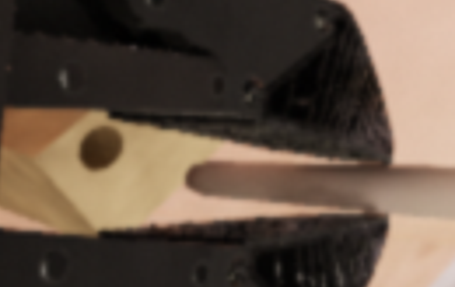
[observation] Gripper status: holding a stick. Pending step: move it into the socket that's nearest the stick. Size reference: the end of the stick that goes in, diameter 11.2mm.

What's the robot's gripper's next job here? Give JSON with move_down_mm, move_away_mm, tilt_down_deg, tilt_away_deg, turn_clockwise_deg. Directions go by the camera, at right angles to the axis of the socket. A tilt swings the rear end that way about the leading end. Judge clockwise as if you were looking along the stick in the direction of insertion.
{"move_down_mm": 0.6, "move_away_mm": 2.6, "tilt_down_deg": 15, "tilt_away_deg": -7, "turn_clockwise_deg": 0}
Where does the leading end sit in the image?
[193, 177]
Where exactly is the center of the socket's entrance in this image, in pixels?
[101, 148]
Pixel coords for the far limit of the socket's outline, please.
[120, 154]
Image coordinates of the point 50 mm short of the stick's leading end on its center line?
[393, 189]
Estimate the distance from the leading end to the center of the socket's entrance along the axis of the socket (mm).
31.7 mm
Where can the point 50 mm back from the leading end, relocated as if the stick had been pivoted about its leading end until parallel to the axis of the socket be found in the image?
[367, 238]
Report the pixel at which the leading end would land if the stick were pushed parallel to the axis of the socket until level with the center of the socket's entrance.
[94, 143]
